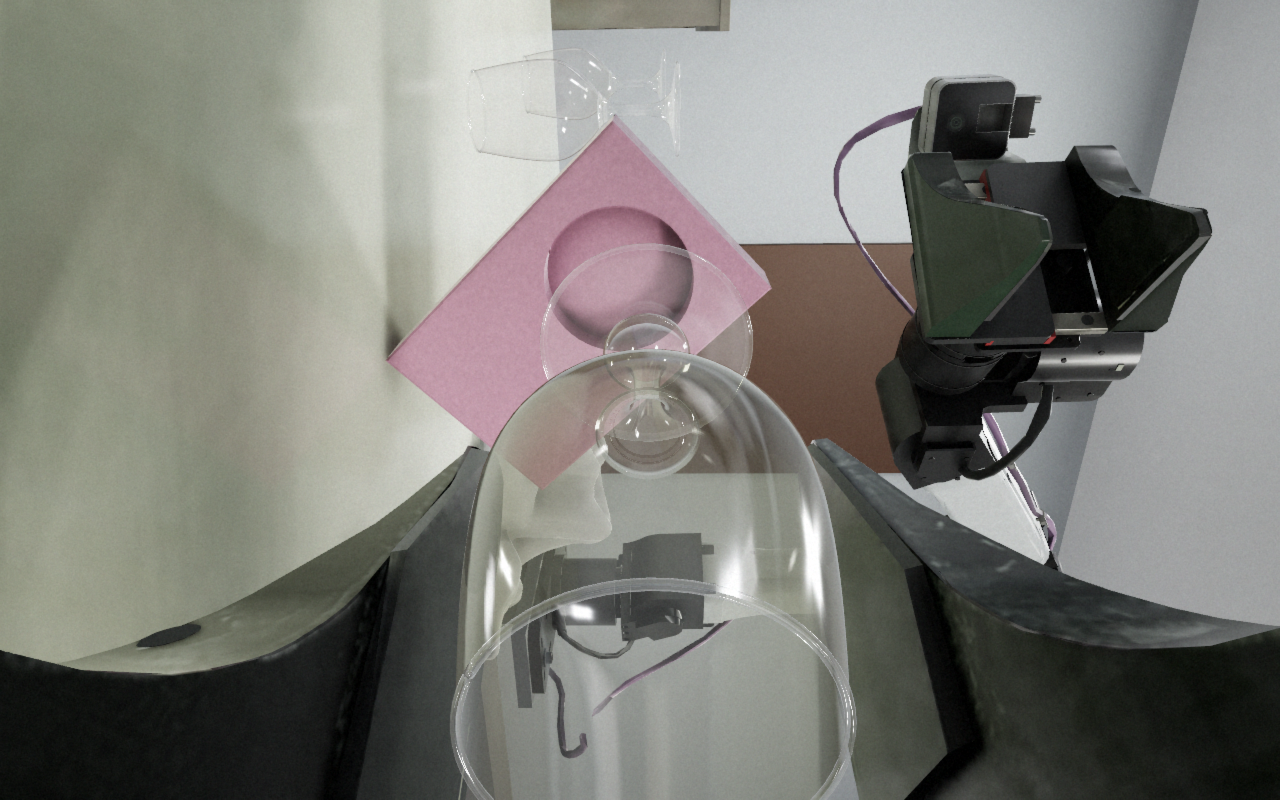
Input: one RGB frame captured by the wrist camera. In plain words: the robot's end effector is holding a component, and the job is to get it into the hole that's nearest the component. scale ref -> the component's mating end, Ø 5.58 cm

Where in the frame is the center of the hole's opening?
(618, 281)
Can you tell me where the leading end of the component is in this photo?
(646, 346)
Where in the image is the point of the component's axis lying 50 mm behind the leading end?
(647, 439)
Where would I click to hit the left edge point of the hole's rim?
(543, 274)
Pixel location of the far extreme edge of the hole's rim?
(613, 350)
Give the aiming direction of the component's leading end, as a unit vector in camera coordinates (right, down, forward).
[0.00, -0.45, 0.89]
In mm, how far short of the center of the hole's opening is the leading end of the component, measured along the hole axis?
96.7 mm
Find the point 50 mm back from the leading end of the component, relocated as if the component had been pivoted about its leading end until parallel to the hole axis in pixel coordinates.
(643, 436)
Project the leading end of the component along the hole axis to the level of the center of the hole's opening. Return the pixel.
(649, 250)
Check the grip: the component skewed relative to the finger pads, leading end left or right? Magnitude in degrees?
right, 1°
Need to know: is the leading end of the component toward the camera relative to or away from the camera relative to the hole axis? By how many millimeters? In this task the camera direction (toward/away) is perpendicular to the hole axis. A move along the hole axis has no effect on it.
toward, 13.0 mm
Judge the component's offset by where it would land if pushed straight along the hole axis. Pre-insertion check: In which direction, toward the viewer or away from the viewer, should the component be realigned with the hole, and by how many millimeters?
Away from the viewer, 13.0 mm
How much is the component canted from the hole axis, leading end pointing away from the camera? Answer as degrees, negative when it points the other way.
-1
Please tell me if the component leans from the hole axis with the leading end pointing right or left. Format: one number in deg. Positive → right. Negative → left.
-1
